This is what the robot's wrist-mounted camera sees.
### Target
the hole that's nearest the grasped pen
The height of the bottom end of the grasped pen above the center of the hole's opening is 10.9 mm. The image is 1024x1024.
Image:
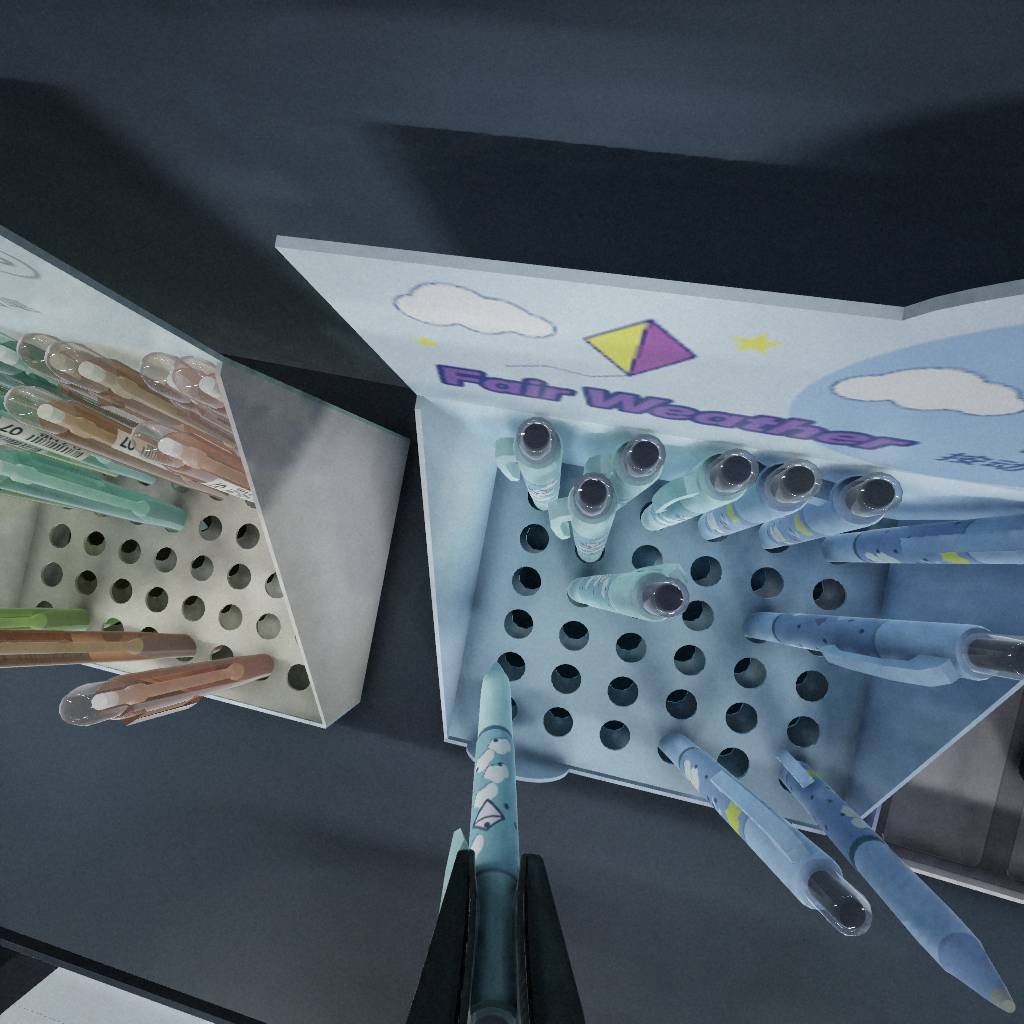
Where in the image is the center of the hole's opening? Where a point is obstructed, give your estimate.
[510, 666]
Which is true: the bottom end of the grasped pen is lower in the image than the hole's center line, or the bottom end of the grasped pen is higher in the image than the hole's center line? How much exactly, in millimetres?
Higher, 3 mm
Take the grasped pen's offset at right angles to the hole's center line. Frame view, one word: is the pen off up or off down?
up
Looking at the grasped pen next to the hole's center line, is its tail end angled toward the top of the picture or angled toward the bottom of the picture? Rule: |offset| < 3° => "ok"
Down
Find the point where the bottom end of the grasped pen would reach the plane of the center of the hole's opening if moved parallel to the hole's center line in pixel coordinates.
[501, 658]
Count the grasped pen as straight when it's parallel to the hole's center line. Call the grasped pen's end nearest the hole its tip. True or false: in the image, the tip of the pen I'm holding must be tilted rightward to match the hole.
True
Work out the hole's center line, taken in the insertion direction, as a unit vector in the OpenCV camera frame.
[0.16, 0.02, 0.99]
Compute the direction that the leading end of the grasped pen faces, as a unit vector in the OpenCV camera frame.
[-0.02, -0.19, 0.98]
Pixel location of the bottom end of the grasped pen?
[496, 664]
